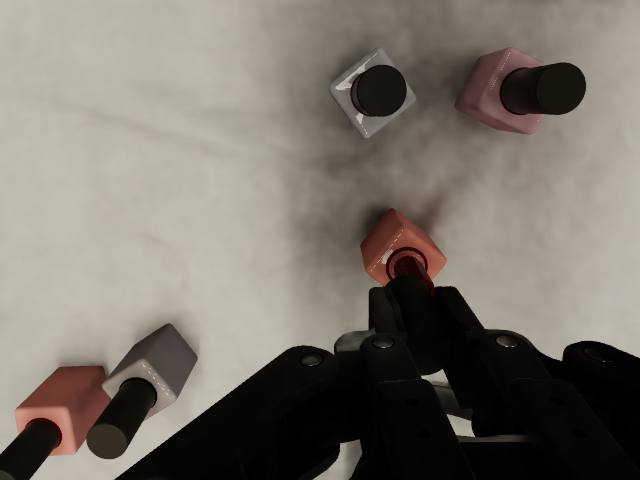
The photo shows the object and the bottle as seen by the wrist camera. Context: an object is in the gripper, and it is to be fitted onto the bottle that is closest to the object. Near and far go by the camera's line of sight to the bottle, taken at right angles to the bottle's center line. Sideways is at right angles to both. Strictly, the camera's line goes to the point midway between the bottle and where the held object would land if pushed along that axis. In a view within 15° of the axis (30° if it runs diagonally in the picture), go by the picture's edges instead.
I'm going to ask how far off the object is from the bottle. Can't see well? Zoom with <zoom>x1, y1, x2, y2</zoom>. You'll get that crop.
<zoom>340, 240, 490, 390</zoom>
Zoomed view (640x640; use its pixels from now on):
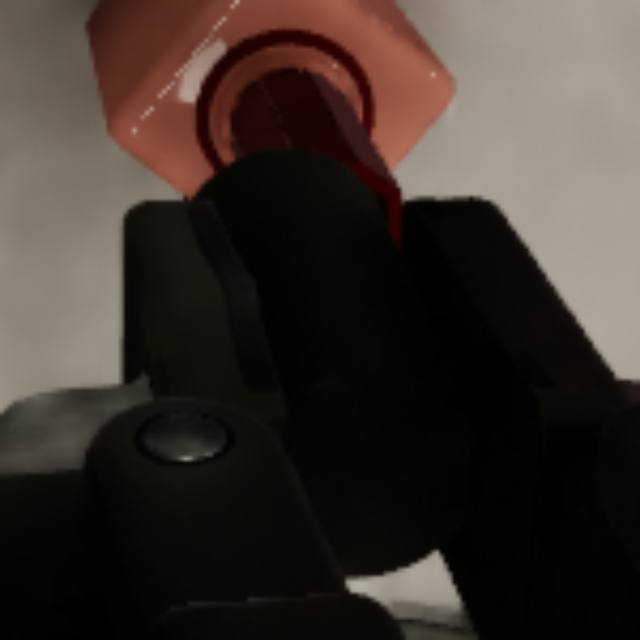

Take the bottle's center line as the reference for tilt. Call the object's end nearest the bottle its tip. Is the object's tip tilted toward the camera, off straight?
Yes.

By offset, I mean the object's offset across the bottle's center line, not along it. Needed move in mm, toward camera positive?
-6 mm

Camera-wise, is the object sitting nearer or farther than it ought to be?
nearer

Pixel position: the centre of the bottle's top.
(337, 227)

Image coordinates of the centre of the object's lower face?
(280, 239)

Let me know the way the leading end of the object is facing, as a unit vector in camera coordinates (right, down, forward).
[0.00, -0.37, 0.93]

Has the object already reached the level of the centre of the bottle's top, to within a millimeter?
No
